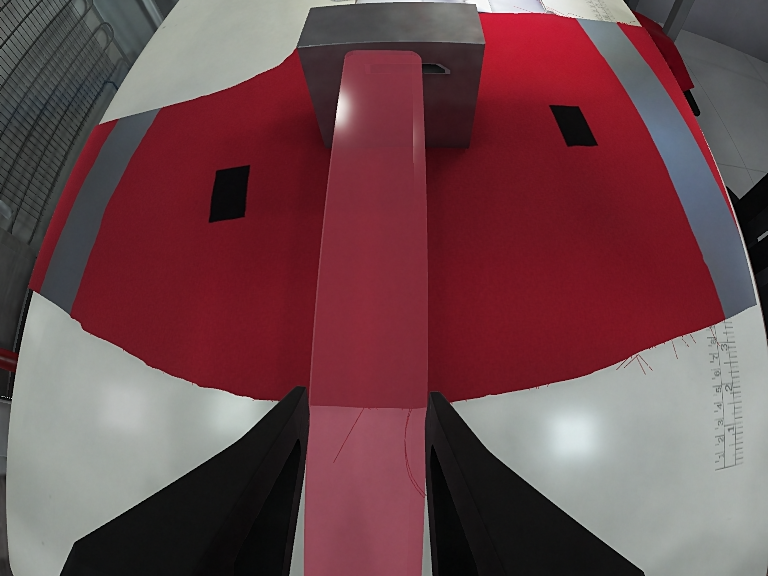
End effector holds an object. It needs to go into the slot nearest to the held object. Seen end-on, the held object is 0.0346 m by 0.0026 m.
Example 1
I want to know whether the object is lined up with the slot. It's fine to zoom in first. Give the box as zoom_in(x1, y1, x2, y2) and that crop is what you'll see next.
zoom_in(180, 0, 600, 420)
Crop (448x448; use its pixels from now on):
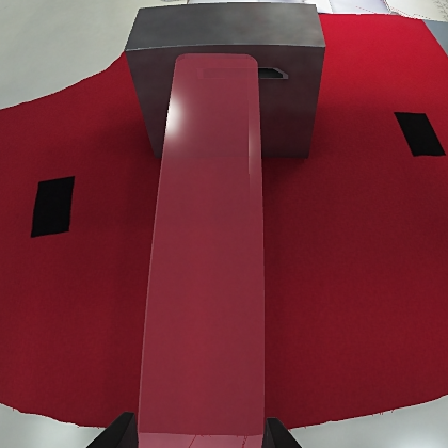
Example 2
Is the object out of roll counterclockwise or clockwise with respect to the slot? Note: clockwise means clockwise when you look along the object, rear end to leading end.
Clockwise
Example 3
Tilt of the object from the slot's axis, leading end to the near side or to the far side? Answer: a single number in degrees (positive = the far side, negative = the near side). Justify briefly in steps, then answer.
Leading end at (217, 55)
50 mm back along its center line: (212, 138)
If it were straight, that would be at (210, 135)
The difference has a component of 2.7 px to the far side
At about 1.86 px/mm, that's 2.7 / 1.86 = 1.5 mm
Its rear end leans asin(1.5 / 50) = 2° that way, so its leading end points to the near side
So: -2
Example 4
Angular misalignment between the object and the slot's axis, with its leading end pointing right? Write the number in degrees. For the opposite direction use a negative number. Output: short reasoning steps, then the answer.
Leading end at (217, 55)
50 mm back along its center line: (212, 138)
If it were straight, that would be at (210, 135)
The difference has a component of 2.5 px right
At about 2.79 px/mm, that's 2.5 / 2.79 = 0.9 mm
Its rear end leans asin(0.9 / 50) = 1° that way, so its leading end points left
So: -1
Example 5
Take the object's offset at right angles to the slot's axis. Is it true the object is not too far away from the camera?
Yes
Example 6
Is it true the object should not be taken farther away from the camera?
No
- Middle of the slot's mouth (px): (242, 72)
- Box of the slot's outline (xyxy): [202, 68, 283, 78]
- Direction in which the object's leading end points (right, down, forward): [0.03, -0.95, 0.32]
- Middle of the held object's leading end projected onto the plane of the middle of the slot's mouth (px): (218, 45)
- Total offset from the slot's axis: 19.6 mm
